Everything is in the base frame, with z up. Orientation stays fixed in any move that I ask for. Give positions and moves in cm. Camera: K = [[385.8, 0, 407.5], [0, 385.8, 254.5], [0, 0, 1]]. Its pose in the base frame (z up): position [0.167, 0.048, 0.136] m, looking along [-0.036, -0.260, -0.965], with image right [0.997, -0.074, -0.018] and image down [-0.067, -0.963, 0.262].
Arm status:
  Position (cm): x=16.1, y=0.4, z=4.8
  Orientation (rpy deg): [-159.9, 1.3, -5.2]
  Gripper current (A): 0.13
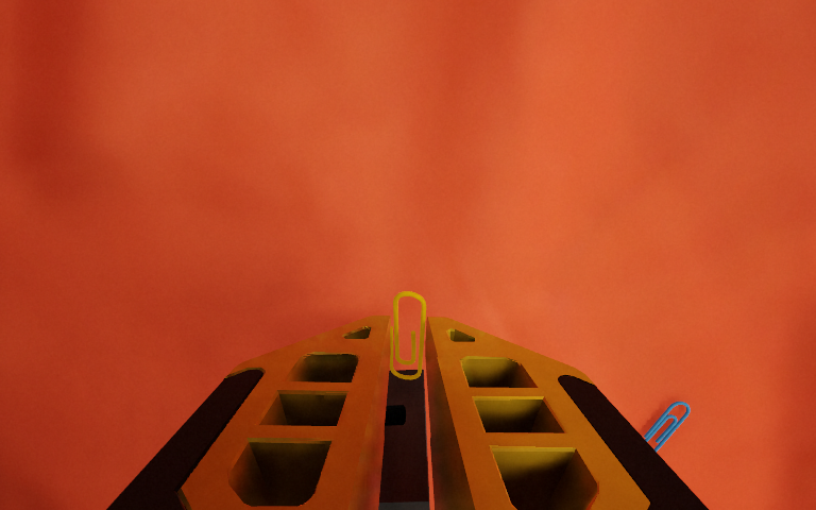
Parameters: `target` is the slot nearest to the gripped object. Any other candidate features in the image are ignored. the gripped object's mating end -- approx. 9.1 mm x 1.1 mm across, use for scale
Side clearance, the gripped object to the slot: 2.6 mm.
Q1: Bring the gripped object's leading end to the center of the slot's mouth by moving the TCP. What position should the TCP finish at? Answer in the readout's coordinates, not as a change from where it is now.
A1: x=15.3, y=-1.1, z=4.4
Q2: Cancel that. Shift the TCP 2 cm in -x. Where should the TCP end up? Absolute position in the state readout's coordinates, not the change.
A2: x=14.1, y=0.4, z=4.8
